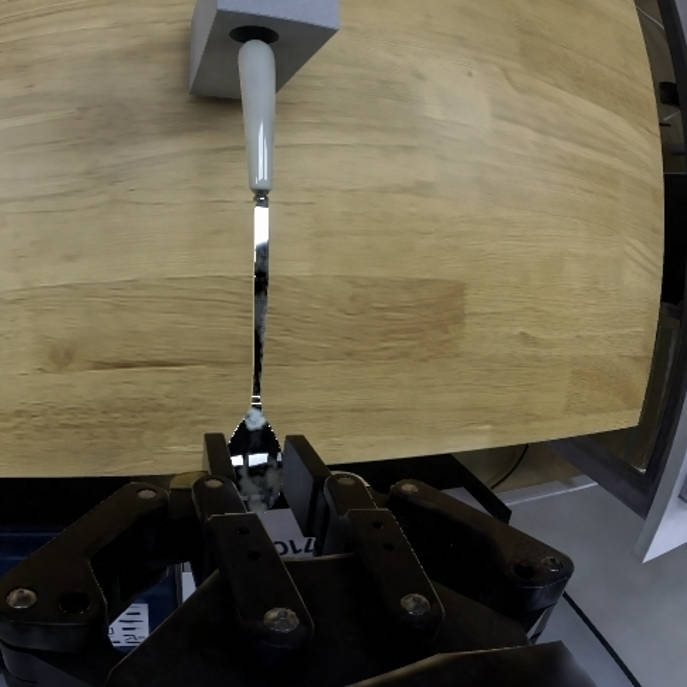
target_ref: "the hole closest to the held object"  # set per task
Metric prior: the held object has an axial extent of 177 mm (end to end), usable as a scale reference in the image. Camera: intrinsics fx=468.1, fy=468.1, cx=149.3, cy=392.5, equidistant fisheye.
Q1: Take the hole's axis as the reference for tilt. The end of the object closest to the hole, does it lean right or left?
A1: It leans left.

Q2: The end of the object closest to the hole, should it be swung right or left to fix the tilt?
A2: It should be swung right.

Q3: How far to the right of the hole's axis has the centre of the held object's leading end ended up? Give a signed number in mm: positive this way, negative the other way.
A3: 0.5

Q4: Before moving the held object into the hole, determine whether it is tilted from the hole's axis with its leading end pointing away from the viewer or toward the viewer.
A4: Away

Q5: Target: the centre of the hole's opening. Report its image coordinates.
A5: x=254, y=35

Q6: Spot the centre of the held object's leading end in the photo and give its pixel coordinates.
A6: x=255, y=41

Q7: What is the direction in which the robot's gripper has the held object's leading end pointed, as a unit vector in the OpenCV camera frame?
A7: [0.01, -0.98, -0.22]

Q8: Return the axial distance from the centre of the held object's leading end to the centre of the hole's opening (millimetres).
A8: 3.5 mm

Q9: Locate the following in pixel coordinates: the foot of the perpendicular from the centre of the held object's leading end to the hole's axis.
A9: x=254, y=43

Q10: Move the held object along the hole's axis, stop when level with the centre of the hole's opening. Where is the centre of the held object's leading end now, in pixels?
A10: x=255, y=33

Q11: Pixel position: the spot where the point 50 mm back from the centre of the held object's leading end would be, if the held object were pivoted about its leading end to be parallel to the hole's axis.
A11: x=253, y=163
